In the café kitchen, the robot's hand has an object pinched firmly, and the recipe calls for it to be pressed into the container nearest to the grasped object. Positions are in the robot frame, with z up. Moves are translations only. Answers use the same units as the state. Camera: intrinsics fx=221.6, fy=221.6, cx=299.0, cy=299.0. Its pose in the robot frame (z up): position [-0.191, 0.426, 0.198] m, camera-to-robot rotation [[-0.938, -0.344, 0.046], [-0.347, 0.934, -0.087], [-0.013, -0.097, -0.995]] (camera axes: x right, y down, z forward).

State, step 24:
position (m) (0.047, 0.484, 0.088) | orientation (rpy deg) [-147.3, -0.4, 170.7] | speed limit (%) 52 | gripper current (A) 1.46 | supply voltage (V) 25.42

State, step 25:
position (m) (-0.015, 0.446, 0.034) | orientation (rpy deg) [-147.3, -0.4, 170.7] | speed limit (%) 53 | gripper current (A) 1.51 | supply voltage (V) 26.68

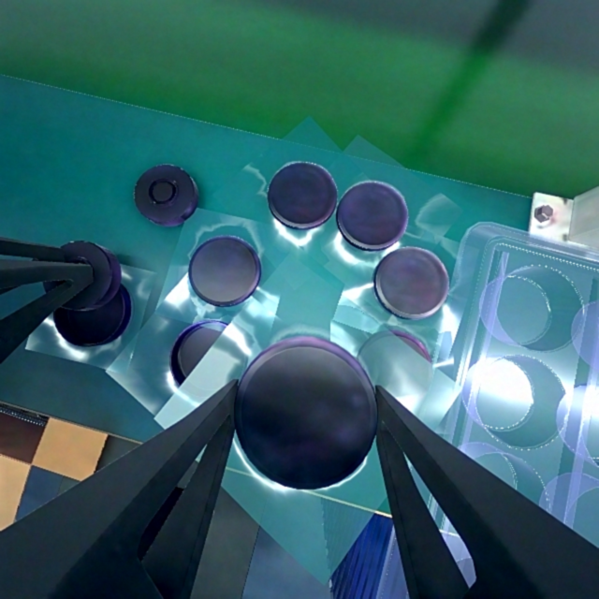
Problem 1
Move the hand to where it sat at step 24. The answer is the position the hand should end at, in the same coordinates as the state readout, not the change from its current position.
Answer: (0.047, 0.484, 0.088)

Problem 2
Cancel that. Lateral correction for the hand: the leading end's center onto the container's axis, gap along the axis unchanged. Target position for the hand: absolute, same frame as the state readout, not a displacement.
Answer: (-0.019, 0.473, 0.034)

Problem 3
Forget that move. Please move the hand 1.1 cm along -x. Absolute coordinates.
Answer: (-0.026, 0.446, 0.034)
